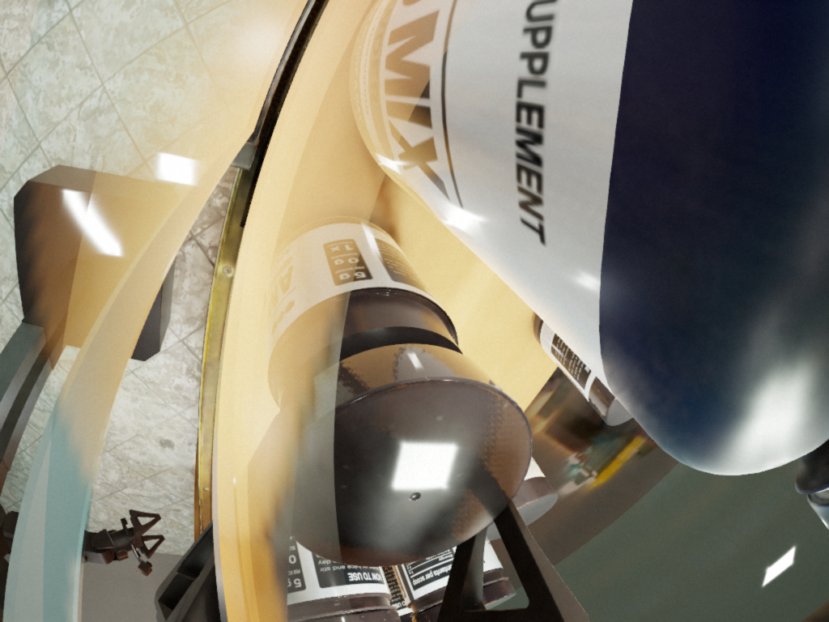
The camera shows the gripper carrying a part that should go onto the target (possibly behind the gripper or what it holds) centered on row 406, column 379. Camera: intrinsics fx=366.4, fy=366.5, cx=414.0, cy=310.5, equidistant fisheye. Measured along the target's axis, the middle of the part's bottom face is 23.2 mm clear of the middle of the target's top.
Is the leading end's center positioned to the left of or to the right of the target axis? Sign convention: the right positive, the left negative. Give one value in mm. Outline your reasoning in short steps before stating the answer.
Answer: Leading end at (396, 451), target at (379, 406)
Gap along the axis ≈ 23.2 mm
Pushed straight on, it lands at (380, 408)
Its miss has a component of 0.2 px to the right
Scale that way ≈ 2.34 px/mm
Offset = 0.2 / 2.34 = 0.1 mm
=> 0.1
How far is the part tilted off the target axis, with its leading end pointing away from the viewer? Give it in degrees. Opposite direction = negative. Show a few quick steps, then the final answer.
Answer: If it were straight, the part would be seen about 59° from end-on
It's seen about 44° from end-on
Its back end leans 59 - 44 = 15° toward the viewer, so its leading end points away from the viewer
=> 15
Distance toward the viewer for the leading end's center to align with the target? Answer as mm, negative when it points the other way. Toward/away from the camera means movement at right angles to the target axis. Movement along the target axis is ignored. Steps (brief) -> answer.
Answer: Leading end at (396, 451), target at (379, 406)
Gap along the axis ≈ 23.2 mm
Pushed straight on, it lands at (380, 408)
Its miss has a component of 1.8 px away from the viewer
Scale that way ≈ 1.47 px/mm
Offset = 1.8 / 1.47 = 1.2 mm
=> 1.2
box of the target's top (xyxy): [279, 326, 467, 461]
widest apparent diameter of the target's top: 195 px
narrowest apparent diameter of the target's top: 127 px
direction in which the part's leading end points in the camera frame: [-0.29, -0.33, 0.90]
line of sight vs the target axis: 51°
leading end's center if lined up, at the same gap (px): (395, 449)
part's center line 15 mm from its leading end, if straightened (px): (408, 483)
